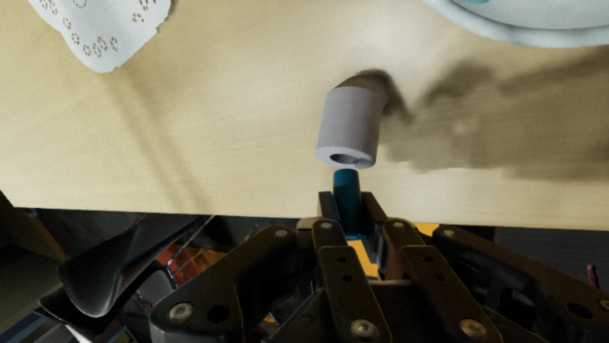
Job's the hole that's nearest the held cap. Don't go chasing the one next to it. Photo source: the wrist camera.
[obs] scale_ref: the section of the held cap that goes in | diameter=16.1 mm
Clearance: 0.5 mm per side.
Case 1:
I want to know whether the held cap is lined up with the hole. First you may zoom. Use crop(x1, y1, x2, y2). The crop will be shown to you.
crop(290, 140, 430, 280)
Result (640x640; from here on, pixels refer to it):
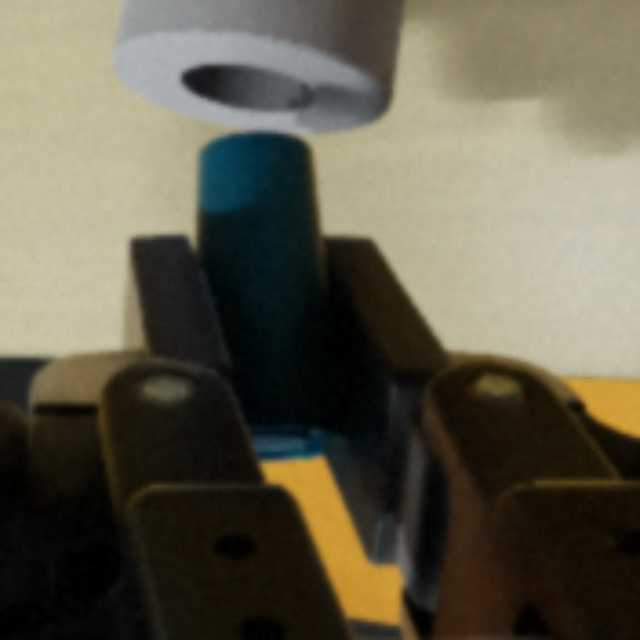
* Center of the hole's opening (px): (248, 89)
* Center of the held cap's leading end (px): (255, 152)
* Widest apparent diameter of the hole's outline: 138 px
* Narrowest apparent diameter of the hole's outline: 44 px
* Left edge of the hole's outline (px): (180, 78)
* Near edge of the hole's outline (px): (251, 66)
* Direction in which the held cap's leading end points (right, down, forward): [0.02, -0.92, 0.40]
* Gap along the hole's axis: 9.2 mm
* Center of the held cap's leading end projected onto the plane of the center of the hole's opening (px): (266, 81)
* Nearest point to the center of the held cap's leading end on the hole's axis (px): (237, 158)
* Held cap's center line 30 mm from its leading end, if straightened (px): (215, 400)
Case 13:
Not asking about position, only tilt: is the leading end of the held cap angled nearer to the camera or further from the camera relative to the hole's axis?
Further
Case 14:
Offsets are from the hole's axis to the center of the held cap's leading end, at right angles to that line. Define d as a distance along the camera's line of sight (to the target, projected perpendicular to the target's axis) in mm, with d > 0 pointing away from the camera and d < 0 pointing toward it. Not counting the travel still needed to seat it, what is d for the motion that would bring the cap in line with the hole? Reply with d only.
3.8
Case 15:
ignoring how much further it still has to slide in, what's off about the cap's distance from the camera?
it's too close
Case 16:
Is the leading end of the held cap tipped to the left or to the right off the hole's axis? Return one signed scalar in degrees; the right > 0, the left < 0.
-10
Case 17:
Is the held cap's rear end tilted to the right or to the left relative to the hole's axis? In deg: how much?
Right, 10°
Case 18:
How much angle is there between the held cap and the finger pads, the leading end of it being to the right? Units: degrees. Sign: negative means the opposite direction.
1
